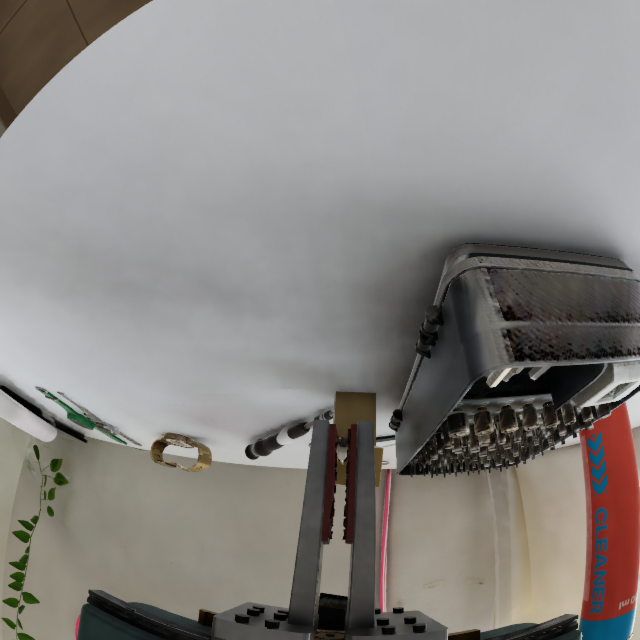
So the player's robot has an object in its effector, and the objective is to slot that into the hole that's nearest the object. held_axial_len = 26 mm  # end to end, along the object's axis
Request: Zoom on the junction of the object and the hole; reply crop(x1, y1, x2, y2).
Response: crop(300, 410, 400, 510)
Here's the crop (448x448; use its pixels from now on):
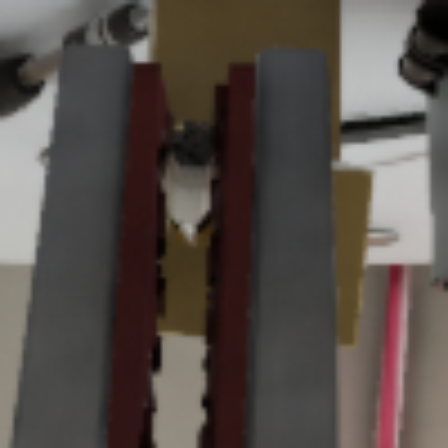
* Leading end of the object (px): x=184, y=229
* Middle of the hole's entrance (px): x=191, y=222
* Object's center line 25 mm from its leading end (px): x=192, y=146
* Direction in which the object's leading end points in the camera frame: [0.03, 0.67, 0.74]
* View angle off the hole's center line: 4 degrees
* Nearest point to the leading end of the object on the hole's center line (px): x=191, y=234
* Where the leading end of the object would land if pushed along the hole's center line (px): x=185, y=218
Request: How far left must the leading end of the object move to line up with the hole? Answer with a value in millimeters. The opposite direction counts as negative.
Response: -0.7
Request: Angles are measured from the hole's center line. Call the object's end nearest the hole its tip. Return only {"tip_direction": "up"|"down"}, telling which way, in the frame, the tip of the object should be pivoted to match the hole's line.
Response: {"tip_direction": "up"}
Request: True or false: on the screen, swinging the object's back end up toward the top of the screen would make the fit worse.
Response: True
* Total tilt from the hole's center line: 21 degrees
